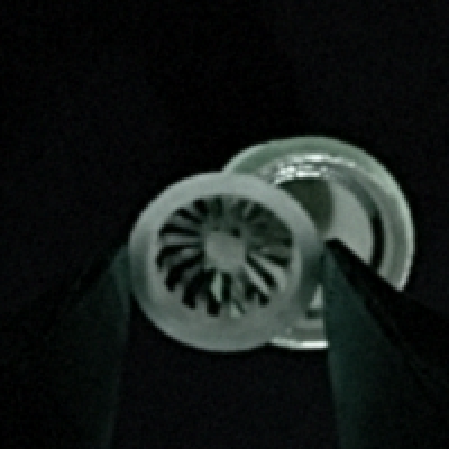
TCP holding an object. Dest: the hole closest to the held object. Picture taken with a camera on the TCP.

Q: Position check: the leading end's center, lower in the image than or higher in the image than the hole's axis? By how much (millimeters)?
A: 5.5 mm higher
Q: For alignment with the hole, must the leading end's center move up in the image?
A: no
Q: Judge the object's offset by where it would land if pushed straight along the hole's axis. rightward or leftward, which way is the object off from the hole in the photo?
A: leftward
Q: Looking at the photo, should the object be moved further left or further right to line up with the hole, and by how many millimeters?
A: Further right, 23.1 mm
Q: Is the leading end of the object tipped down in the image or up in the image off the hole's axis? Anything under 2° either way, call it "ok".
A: up
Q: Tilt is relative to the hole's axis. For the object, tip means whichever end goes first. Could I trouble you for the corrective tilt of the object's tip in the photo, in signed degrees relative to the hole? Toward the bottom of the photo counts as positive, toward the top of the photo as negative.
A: +16°
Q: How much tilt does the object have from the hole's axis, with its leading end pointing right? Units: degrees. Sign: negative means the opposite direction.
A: 2
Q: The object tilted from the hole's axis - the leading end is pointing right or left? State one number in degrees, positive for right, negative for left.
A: 2
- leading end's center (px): x=226, y=238
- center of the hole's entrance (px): x=316, y=252
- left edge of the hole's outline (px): x=223, y=253
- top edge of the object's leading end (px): x=226, y=176
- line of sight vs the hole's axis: 11°
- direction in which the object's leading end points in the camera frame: [0.05, -0.27, 0.96]
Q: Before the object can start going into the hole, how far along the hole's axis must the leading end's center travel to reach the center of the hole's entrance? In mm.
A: Can't tell exactly from nearly end-on: probably 1 to 20 mm. A side view would settle it.
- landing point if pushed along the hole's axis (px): x=226, y=231
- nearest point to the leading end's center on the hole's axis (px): x=323, y=260
